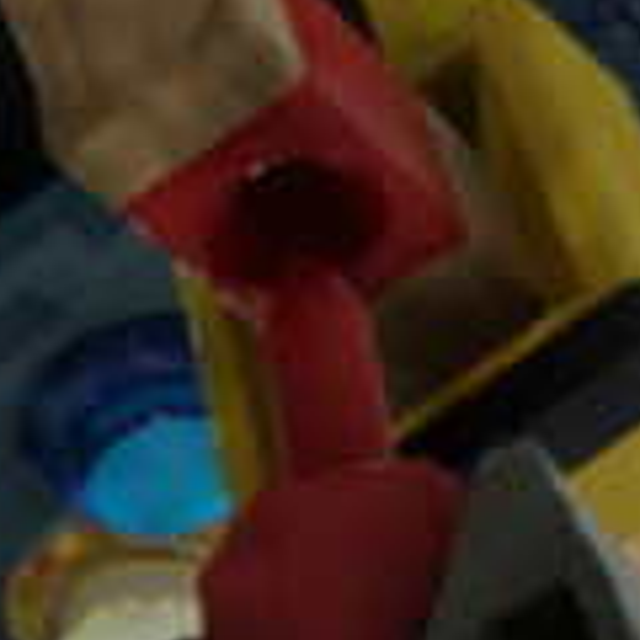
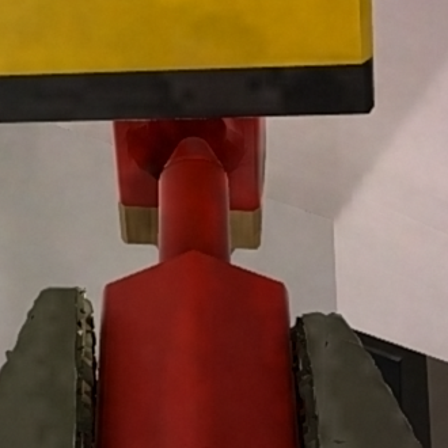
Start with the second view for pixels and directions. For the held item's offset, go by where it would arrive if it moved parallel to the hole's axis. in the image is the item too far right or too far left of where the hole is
too far right
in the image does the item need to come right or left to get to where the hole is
left
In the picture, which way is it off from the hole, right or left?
right
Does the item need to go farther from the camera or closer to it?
Farther from the camera, by 1.9 mm.
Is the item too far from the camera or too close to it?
Too close to the camera, by 1.9 mm.
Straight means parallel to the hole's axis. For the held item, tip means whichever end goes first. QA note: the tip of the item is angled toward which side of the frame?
Left
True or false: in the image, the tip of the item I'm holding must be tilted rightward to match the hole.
True
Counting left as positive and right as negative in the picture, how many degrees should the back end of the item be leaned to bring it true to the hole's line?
5°
